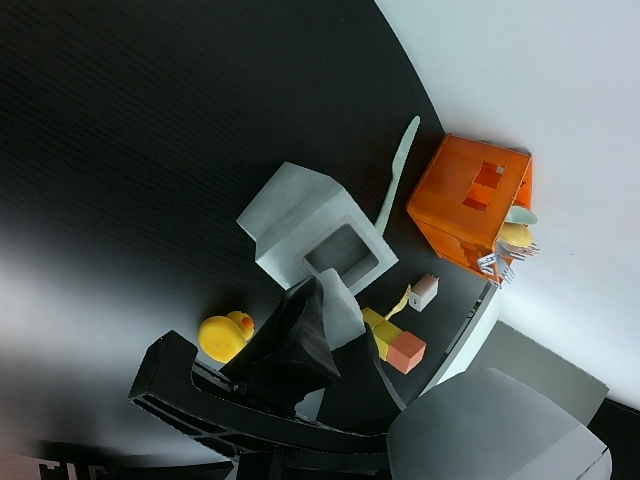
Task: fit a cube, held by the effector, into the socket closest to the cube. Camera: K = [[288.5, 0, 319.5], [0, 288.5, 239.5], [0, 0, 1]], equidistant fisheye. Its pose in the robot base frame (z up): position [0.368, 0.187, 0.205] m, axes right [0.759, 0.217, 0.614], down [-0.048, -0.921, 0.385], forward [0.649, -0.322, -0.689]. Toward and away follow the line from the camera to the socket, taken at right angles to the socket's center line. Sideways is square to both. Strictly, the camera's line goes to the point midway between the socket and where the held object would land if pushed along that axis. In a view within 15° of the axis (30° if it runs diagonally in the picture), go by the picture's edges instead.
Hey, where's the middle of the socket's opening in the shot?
(341,261)
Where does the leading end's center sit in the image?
(322,298)
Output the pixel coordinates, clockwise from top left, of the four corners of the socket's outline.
(298,260), (347,220), (380,262), (336,298)
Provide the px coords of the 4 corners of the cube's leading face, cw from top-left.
(283,292), (332,264), (358,303), (313,327)
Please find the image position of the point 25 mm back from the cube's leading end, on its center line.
(328,325)
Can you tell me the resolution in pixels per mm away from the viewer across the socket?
1.4
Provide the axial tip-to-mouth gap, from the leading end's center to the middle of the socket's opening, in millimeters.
8.2 mm
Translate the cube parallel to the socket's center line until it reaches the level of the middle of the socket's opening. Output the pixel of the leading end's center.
(319,290)
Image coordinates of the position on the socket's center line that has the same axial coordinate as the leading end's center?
(344,267)
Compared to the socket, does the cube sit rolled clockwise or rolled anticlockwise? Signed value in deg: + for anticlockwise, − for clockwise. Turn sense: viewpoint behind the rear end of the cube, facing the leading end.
-7
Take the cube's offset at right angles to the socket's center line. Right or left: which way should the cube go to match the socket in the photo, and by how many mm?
Right, 19.2 mm
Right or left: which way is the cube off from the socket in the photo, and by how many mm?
Left, 19.2 mm
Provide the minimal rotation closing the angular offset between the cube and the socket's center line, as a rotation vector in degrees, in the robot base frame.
[-3, 3, -2]
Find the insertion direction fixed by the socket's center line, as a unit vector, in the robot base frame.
[0.47, 0.01, -0.88]
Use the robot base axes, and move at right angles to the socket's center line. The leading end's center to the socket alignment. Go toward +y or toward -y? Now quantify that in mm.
+y, 21.5 mm
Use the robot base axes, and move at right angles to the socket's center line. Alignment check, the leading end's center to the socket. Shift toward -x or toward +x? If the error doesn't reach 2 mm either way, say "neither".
+x
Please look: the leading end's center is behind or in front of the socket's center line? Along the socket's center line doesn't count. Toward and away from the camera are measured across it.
behind
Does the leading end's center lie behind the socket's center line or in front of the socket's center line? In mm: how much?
behind, 13.0 mm
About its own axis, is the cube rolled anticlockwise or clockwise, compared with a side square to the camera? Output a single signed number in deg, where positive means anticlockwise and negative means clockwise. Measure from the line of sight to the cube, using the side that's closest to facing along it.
+21
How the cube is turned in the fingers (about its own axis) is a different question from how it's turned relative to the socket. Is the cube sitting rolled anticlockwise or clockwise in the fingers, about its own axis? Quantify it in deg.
clockwise, 9°
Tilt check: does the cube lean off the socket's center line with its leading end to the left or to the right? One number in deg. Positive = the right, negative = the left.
+4
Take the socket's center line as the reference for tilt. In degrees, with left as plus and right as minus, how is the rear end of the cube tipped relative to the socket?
+4°
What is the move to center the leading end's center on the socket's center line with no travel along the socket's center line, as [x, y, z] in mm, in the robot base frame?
[7.5, 21.5, 4.2]
